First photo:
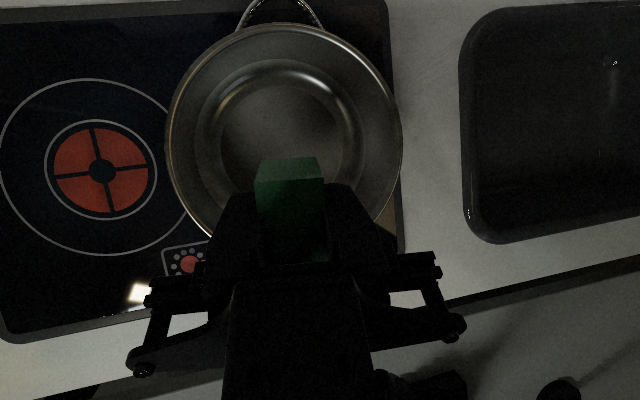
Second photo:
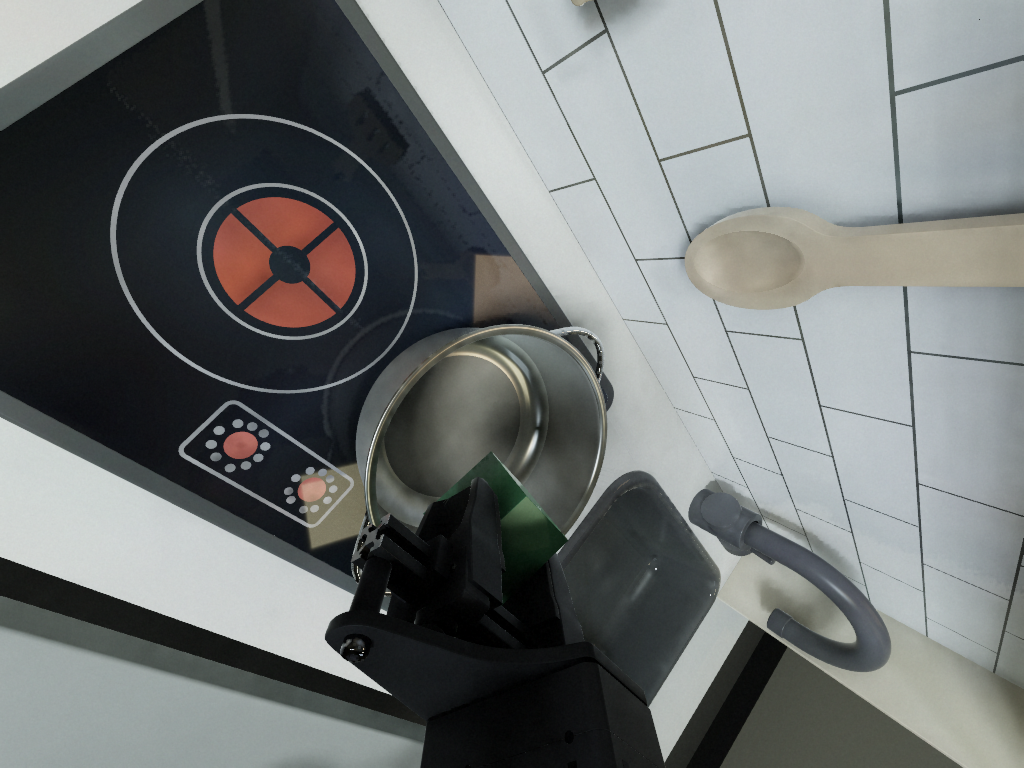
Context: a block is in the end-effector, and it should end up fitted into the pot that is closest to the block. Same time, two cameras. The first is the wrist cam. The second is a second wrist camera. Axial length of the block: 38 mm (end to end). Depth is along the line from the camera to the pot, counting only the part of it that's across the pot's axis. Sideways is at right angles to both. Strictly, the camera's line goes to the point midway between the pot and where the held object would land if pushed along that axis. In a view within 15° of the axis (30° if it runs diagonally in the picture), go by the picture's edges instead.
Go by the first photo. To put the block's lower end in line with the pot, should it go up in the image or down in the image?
up
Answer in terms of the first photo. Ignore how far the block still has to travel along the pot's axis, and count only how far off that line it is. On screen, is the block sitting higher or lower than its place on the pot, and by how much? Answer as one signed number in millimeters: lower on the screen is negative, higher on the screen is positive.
-20.9 mm
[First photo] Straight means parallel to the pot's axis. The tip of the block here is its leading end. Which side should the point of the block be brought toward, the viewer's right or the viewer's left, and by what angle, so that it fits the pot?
The viewer's left, 6°
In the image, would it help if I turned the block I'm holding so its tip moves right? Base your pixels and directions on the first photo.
No
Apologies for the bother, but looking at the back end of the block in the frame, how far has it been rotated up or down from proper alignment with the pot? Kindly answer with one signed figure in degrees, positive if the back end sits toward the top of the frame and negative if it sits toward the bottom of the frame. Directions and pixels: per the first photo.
-9°
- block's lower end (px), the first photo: (292,193)
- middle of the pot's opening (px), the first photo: (292,151)
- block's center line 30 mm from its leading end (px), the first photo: (292,216)
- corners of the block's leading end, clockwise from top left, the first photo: (261,160), (315,156), (319,224), (269,228)
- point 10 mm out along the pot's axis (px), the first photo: (295,151)
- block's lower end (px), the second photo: (477,501)
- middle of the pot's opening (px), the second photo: (507,462)
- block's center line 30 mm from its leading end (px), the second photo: (500,543)
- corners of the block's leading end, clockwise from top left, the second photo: (423,513), (491,450), (527,489), (464,549)
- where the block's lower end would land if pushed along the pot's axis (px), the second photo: (470,494)
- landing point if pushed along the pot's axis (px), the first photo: (290,191)
